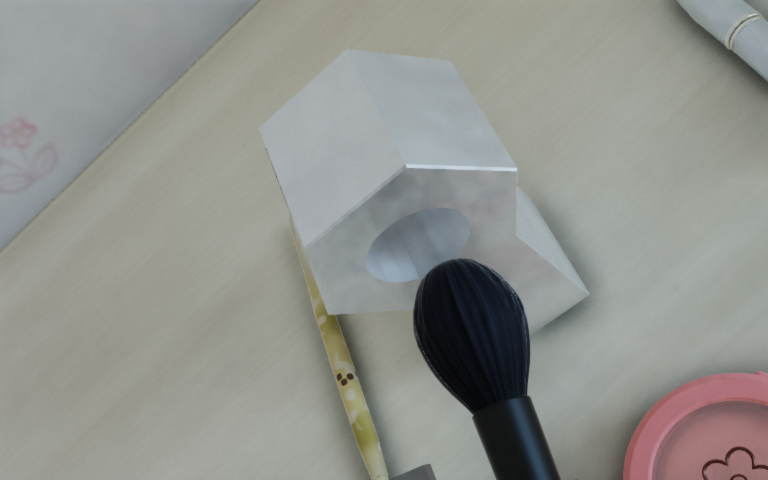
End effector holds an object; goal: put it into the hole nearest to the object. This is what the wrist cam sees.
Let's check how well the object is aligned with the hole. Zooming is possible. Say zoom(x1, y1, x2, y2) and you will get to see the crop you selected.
zoom(260, 90, 650, 480)
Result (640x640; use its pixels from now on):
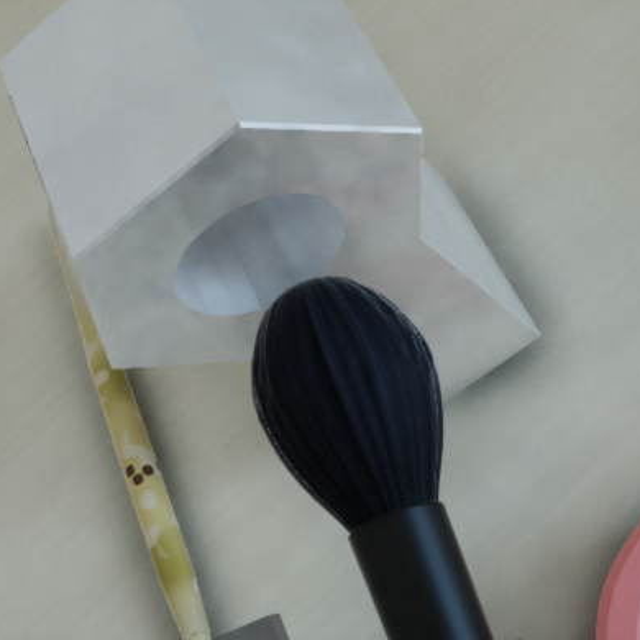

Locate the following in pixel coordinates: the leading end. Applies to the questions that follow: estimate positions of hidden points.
(305, 286)

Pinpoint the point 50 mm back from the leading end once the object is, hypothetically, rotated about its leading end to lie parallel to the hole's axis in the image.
(450, 573)

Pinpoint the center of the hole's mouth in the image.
(261, 256)

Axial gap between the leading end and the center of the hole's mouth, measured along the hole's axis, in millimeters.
4.8 mm

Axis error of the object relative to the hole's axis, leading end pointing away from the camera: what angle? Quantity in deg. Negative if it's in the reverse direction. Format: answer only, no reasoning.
-11

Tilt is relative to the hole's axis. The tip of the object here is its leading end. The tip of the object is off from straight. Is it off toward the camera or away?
toward

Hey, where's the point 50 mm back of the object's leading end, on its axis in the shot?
(426, 601)

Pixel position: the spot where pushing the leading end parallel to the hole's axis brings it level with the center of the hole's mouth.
(293, 263)

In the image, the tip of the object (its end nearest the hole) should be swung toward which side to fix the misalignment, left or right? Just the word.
left

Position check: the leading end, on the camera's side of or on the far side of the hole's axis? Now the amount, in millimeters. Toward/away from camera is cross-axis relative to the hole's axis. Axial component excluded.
far side, 5.6 mm

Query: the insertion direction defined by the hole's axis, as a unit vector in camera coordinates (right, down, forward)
[-0.34, -0.74, 0.58]

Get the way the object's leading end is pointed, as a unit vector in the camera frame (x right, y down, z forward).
[-0.31, -0.86, 0.40]

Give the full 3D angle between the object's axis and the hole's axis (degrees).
12 degrees
